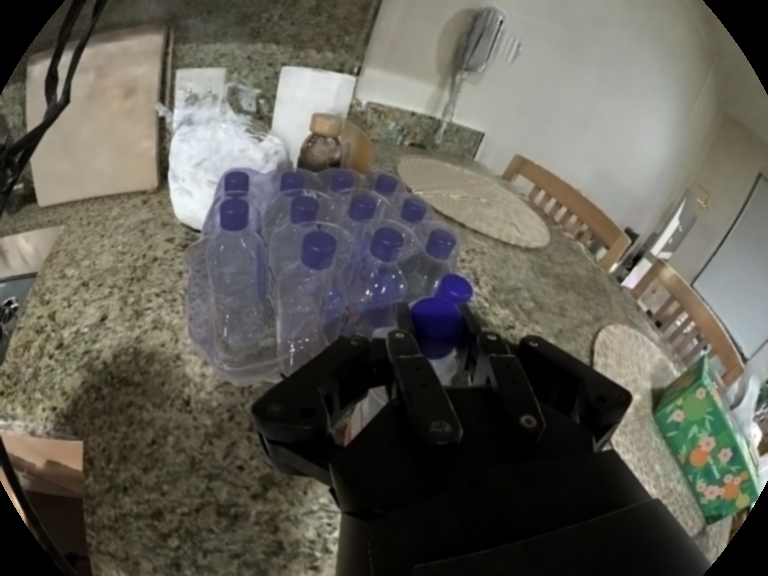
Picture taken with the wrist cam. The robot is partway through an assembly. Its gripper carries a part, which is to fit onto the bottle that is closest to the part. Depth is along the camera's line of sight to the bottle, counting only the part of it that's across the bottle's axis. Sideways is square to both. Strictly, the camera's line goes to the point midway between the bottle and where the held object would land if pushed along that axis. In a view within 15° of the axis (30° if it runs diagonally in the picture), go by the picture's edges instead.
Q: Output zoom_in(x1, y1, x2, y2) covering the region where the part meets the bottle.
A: zoom_in(330, 280, 480, 430)
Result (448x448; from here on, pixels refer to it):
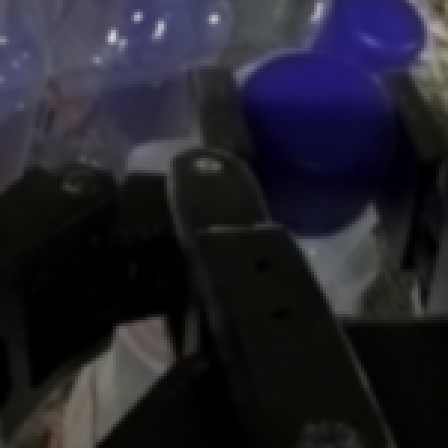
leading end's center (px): x=300, y=173
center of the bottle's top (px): x=330, y=244
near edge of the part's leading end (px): x=262, y=227
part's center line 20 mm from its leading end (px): x=319, y=106
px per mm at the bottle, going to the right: 4.8
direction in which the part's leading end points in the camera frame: [-0.05, 0.71, 0.71]
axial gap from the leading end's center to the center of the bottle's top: 18 mm
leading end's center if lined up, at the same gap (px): x=367, y=195
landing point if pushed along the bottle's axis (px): x=267, y=224
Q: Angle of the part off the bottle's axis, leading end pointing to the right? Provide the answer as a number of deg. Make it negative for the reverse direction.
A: 9
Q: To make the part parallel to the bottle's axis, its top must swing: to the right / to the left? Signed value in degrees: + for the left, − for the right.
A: -9
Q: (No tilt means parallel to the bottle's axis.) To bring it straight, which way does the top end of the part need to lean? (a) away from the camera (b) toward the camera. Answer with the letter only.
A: a
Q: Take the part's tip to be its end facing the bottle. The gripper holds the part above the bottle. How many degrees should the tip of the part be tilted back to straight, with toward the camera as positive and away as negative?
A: +10°
